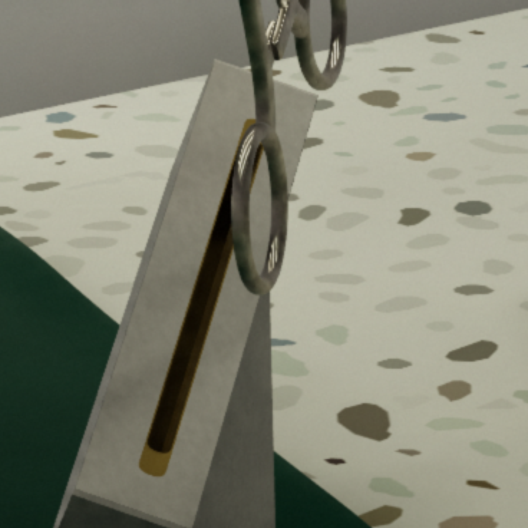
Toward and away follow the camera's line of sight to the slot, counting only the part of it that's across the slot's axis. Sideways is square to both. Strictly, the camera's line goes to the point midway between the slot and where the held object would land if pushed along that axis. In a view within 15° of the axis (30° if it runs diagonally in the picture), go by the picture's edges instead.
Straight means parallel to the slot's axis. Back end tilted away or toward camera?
away

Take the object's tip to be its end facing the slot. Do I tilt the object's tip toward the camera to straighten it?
No.

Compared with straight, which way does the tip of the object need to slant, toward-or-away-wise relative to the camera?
Away from the camera

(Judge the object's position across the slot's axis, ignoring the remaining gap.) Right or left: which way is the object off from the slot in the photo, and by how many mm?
Right, 7.2 mm

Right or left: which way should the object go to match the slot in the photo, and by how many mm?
Left, 7.2 mm

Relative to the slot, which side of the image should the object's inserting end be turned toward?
Left

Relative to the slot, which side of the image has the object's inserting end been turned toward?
Right

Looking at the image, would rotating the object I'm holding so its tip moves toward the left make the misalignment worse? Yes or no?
No
